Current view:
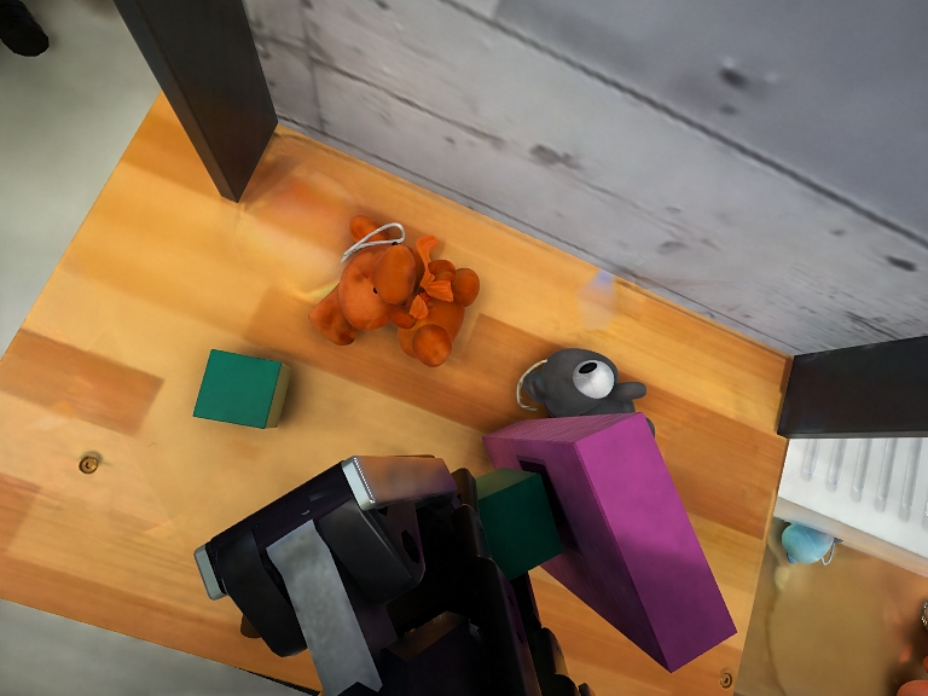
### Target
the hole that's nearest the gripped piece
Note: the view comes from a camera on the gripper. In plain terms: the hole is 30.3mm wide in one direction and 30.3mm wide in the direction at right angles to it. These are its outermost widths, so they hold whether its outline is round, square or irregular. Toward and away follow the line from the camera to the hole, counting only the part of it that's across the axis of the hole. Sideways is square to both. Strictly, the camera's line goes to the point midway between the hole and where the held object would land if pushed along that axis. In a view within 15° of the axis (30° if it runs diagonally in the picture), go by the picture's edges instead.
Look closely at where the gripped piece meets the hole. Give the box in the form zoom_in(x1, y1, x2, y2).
zoom_in(460, 440, 630, 610)
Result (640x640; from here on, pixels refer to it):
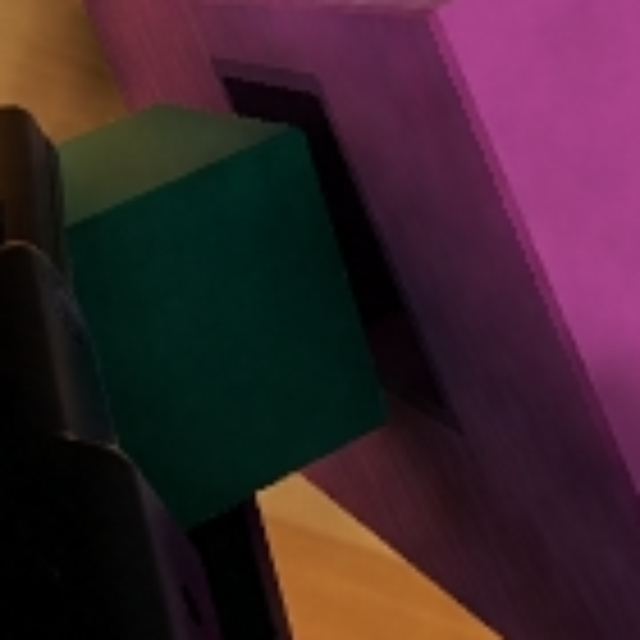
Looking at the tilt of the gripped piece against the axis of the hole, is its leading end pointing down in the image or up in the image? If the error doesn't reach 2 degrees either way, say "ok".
ok
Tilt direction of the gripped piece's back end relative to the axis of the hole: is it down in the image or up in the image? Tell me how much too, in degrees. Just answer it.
0 degrees
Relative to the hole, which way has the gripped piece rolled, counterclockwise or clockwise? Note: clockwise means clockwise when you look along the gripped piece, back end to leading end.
Clockwise
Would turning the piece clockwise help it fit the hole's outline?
No.
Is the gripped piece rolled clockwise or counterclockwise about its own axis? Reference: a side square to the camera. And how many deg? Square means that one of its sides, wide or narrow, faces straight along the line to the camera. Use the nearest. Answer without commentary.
Clockwise, 20 degrees
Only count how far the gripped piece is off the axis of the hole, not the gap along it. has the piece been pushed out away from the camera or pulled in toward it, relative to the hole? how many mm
pushed out away from the camera, 5.2 mm
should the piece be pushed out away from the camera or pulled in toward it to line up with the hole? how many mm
pulled in toward the camera, 5.2 mm
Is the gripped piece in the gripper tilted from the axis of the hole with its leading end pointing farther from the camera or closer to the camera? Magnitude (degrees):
Farther, 12 degrees
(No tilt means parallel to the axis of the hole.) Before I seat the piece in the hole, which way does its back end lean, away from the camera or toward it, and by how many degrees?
Toward the camera, by 12 degrees.
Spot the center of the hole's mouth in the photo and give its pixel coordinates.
[323, 227]
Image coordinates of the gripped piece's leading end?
[269, 249]
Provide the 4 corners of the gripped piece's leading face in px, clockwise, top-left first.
[161, 99], [304, 125], [394, 423], [238, 357]
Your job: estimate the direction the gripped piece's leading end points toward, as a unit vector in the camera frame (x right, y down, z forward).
[0.88, -0.25, 0.41]
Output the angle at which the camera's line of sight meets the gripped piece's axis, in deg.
65 degrees
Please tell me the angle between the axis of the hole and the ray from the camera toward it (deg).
75 degrees
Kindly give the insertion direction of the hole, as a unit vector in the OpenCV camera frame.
[0.91, -0.34, 0.23]
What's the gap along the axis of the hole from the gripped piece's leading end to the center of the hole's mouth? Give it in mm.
4.7 mm
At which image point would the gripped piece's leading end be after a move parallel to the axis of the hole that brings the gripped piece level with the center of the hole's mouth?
[309, 230]
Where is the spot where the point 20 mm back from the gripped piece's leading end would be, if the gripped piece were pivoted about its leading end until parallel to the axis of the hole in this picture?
[90, 333]
